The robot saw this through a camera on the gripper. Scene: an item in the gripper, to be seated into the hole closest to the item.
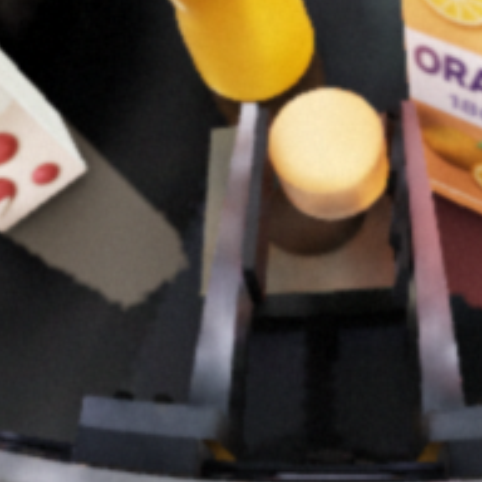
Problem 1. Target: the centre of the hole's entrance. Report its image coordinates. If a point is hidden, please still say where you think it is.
(311, 202)
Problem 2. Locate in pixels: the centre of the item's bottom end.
(334, 166)
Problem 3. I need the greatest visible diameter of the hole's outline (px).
114
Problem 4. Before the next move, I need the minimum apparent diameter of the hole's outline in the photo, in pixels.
103
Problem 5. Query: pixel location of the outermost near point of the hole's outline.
(330, 252)
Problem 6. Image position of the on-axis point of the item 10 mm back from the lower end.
(329, 152)
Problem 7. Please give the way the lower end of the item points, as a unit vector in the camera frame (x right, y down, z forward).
[0.16, 0.47, 0.87]
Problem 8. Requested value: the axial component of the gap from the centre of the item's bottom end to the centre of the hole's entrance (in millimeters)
12.5
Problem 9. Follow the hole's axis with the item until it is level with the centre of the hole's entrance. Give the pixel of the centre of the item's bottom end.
(339, 184)
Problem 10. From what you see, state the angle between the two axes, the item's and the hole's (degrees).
3
